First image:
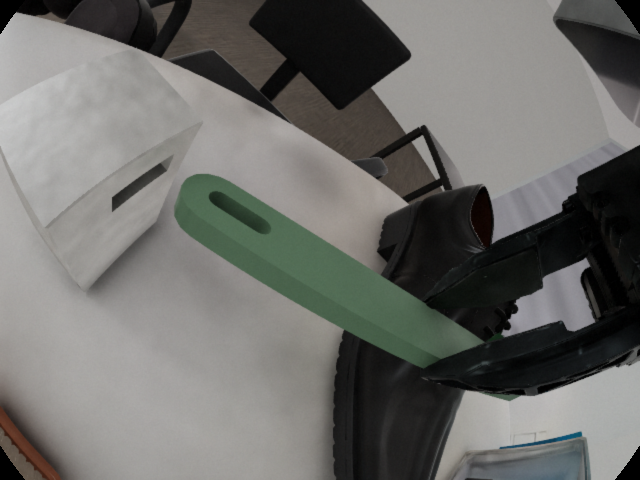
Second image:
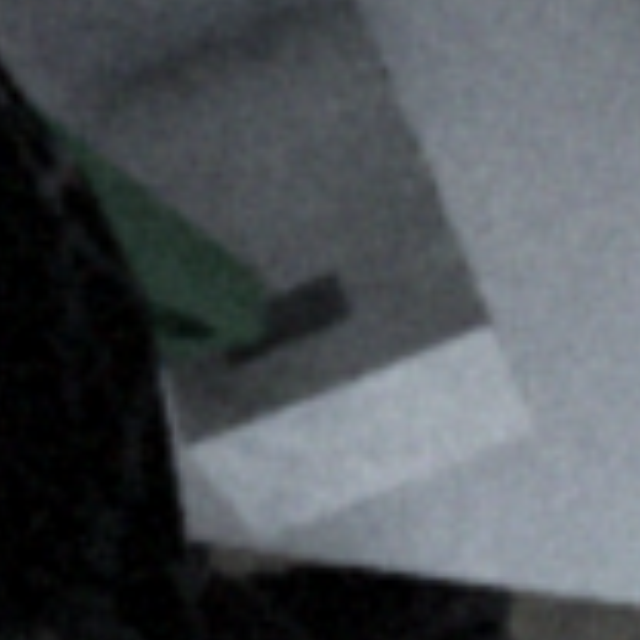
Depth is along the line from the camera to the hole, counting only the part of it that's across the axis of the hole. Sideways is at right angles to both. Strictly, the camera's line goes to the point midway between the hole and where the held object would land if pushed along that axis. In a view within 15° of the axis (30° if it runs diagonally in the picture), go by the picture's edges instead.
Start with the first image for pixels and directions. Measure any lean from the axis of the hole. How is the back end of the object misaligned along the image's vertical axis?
Tilted up
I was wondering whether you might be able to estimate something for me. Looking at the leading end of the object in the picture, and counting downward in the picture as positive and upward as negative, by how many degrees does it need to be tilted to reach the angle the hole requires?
-13°
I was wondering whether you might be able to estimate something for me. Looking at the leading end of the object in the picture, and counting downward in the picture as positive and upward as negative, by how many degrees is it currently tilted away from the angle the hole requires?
+13°
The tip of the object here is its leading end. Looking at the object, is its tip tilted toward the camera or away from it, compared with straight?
away
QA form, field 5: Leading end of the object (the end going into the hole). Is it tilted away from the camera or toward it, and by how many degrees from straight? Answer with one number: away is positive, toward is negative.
6°
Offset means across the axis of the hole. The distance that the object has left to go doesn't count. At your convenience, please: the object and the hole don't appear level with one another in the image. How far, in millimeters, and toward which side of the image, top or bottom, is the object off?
Toward the top, 7 mm
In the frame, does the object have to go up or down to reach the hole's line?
It has to go down in the frame.
